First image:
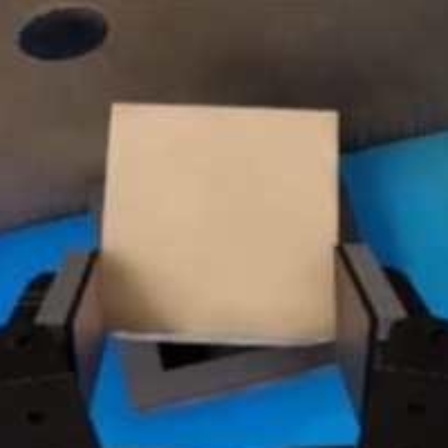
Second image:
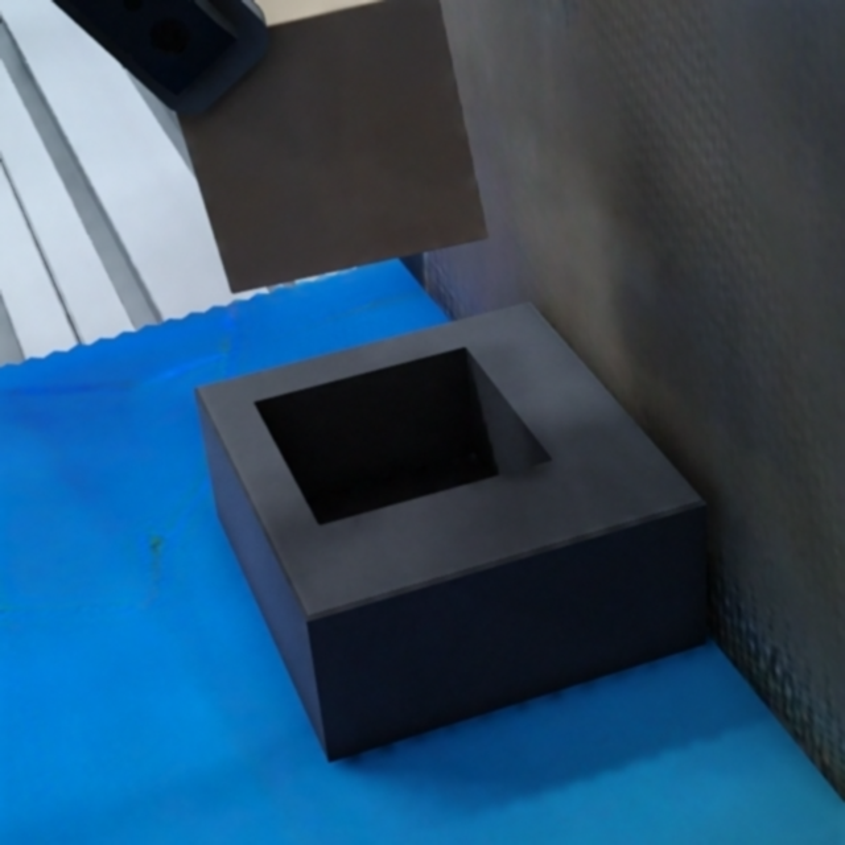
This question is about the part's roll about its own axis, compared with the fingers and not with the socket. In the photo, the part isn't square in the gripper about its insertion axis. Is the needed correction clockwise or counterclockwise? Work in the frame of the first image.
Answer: Counterclockwise

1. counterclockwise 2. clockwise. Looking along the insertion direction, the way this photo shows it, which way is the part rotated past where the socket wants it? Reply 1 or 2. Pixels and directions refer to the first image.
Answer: 2

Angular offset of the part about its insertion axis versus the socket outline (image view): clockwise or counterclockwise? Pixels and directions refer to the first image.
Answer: clockwise

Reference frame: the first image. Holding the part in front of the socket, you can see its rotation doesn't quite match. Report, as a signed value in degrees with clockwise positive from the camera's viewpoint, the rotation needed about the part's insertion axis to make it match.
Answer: -15.4 degrees

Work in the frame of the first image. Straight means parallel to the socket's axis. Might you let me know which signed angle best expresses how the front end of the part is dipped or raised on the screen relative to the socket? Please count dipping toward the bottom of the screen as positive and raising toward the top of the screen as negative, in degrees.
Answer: -6.7°

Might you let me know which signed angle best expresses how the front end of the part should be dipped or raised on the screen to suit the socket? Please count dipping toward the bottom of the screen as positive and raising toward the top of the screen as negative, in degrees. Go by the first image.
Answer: +6.7°

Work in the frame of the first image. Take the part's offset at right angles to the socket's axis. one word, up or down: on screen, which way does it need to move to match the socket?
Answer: up

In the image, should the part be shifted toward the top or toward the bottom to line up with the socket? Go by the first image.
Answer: Toward the top

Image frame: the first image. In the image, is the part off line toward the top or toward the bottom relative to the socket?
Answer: Toward the bottom
